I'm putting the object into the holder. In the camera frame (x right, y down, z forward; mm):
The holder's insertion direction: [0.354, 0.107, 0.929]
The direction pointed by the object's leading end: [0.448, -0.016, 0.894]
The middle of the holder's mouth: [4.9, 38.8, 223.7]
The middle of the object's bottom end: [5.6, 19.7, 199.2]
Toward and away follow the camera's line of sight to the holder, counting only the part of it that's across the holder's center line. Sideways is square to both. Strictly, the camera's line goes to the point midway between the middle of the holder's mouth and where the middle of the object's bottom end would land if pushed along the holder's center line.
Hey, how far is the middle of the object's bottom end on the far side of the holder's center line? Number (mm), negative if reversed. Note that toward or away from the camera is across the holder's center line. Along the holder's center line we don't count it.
-11.1
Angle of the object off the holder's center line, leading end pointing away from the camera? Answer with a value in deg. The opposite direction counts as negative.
-7
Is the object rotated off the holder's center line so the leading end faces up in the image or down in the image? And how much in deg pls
up, 6 deg
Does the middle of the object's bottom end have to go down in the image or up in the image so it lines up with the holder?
down
